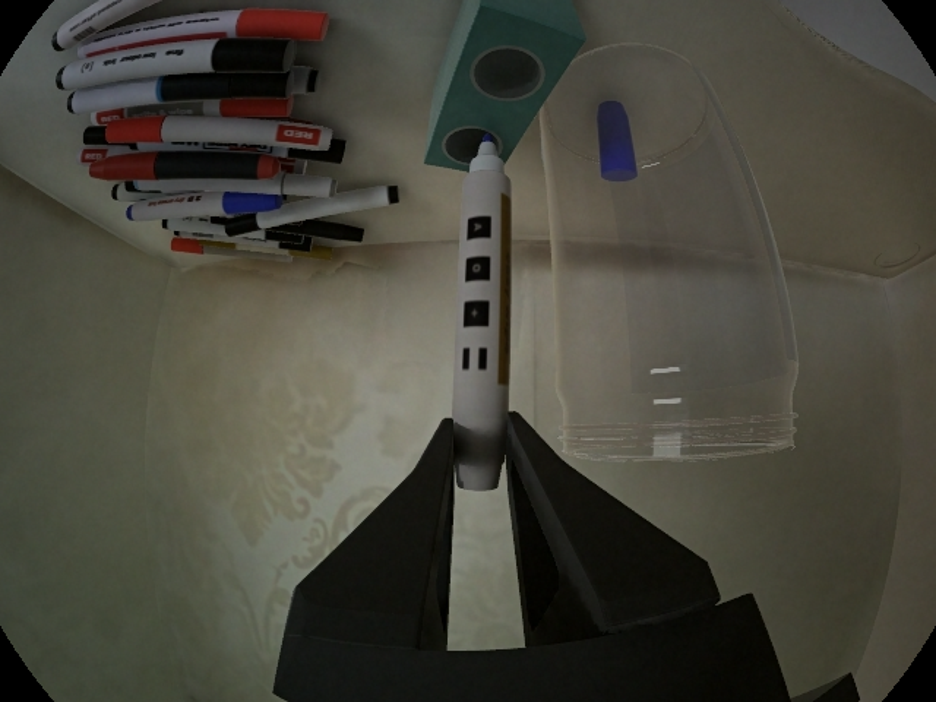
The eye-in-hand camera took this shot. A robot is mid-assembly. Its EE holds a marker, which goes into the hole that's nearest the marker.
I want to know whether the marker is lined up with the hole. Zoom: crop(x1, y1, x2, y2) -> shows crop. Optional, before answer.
crop(410, 50, 620, 260)
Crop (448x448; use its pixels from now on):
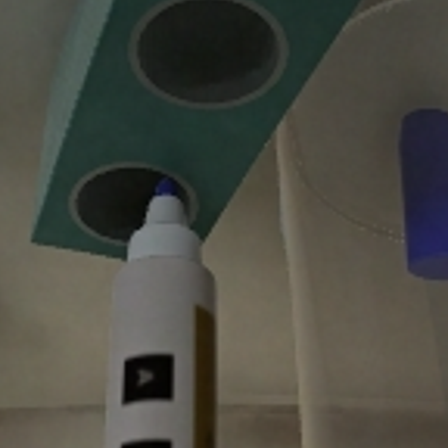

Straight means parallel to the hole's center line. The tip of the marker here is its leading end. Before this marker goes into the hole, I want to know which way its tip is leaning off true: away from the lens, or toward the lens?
Toward the lens

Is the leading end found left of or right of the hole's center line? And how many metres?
Right, 0.0060 m

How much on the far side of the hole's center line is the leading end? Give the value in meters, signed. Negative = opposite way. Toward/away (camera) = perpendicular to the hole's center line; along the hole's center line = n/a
-0.0078

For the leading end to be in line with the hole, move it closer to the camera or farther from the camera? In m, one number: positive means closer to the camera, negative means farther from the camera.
-0.0078

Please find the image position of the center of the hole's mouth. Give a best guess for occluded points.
(133, 206)

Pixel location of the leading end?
(166, 180)

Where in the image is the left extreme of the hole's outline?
(75, 206)

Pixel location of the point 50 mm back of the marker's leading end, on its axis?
(161, 425)

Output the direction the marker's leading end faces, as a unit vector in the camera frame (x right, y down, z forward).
[0.04, -0.99, 0.14]

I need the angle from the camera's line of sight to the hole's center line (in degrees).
47°

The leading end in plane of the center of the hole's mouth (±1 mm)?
Yes

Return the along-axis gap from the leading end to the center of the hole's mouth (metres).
0.0004 m

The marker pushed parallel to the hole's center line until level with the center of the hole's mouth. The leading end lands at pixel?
(166, 179)

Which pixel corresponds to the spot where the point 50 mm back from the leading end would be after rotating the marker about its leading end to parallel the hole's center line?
(164, 415)

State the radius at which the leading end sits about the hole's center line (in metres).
0.0099 m
